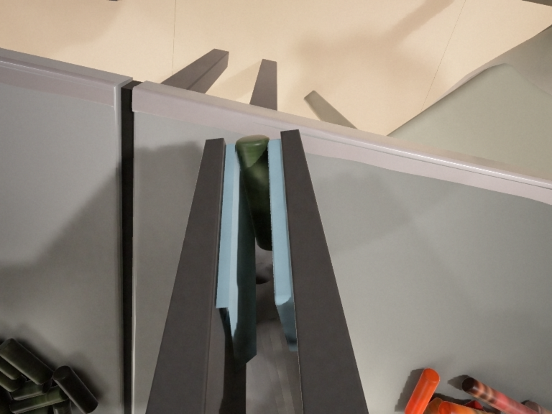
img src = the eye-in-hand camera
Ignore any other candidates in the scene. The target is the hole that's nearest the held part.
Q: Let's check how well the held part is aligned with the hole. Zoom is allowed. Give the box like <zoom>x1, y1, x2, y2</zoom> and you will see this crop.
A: <zoom>160, 120, 370, 330</zoom>
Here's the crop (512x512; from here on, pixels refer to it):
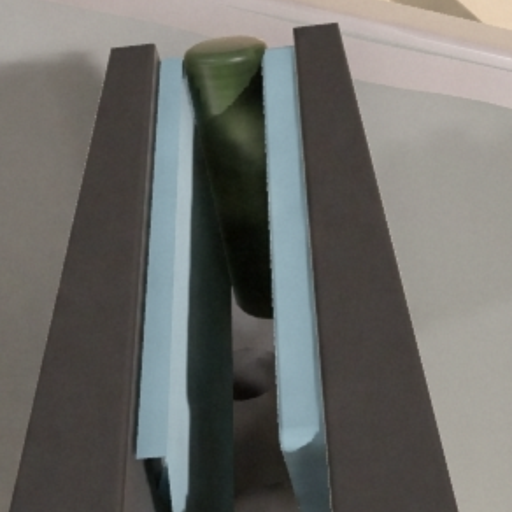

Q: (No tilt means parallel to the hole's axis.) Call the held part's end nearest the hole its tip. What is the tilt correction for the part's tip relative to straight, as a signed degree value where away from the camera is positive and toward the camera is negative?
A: -9.1°

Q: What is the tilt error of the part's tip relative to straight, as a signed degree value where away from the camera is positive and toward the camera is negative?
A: +9.1°
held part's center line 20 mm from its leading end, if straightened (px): (244, 149)
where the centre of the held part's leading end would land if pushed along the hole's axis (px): (281, 356)
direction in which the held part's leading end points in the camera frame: [0.12, 0.77, 0.62]
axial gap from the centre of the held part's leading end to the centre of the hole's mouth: 7.9 mm
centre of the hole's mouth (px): (244, 373)

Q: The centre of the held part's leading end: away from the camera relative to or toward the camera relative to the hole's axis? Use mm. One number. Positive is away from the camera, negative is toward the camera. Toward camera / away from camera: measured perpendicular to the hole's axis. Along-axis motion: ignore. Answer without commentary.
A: 1.8
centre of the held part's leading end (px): (271, 303)
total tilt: 9.2 degrees
